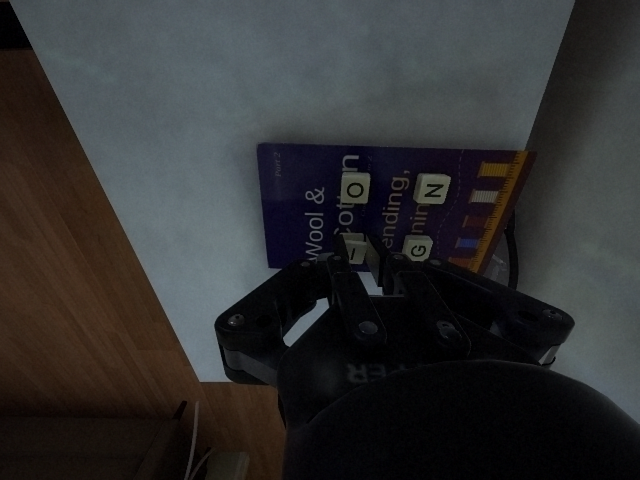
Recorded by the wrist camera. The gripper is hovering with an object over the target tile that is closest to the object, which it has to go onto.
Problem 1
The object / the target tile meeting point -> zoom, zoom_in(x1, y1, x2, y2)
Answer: zoom_in(320, 200, 420, 300)
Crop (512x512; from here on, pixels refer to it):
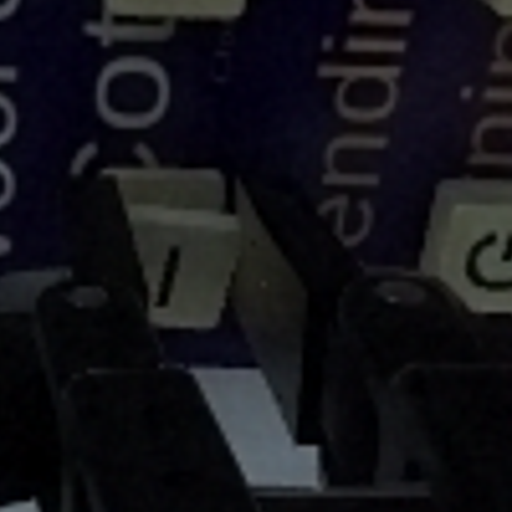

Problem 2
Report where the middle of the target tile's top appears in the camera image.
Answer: (159, 234)

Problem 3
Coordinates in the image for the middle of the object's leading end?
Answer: (163, 260)

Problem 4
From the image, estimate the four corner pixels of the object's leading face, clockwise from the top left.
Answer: (112, 201), (241, 213), (211, 315), (90, 304)

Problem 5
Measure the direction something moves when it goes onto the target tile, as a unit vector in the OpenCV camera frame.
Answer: [0.02, -0.47, 0.88]

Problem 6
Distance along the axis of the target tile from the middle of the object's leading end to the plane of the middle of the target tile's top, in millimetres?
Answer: 8.3 mm

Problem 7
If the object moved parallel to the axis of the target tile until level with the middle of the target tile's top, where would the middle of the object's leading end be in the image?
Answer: (158, 233)

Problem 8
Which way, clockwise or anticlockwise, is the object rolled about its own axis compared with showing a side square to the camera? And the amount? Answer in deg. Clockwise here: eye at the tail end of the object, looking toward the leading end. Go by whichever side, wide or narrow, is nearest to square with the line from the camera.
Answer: Clockwise, 22.0 degrees

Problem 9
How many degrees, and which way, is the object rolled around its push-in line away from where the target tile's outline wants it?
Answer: 7.2° clockwise.

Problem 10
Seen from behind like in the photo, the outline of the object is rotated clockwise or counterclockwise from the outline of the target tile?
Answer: clockwise

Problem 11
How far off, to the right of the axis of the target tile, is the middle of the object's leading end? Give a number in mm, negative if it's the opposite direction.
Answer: -0.1

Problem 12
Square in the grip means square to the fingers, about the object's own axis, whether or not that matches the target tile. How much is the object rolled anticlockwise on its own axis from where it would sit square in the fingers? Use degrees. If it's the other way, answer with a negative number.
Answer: -6.9
